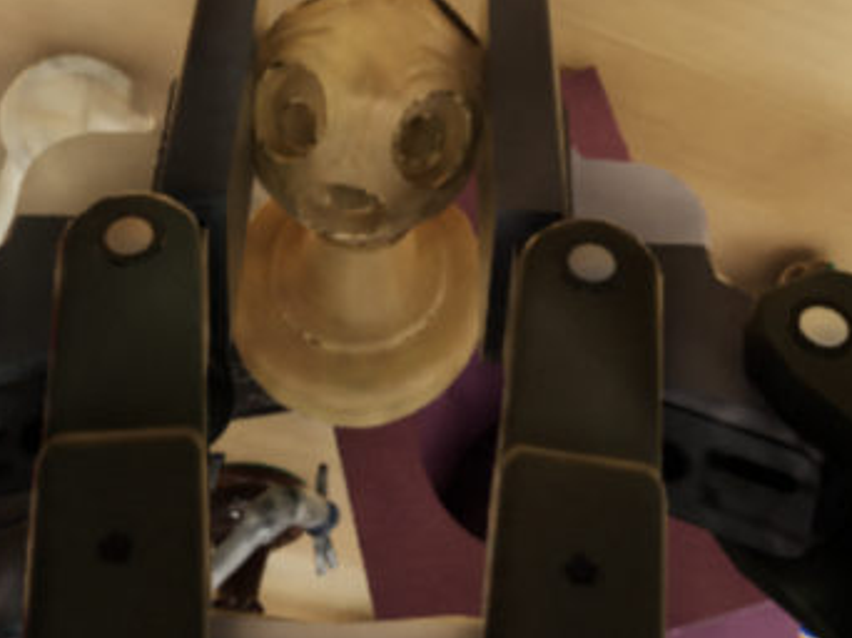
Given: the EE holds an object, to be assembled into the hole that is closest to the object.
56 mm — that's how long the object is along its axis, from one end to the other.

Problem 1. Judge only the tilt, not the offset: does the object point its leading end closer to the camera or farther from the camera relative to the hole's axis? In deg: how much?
3° farther

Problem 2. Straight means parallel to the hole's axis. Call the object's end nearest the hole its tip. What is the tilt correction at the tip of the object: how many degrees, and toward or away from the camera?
3° toward the camera

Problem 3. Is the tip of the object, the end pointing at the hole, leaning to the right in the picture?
No

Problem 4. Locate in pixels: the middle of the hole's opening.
(545, 426)

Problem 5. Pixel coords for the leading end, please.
(358, 308)

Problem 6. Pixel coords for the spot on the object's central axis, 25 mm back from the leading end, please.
(365, 201)

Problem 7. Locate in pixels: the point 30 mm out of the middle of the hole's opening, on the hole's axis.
(532, 318)

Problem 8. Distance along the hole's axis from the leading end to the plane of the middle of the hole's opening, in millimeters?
36.1 mm

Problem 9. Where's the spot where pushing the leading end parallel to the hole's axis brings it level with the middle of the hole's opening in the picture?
(393, 439)
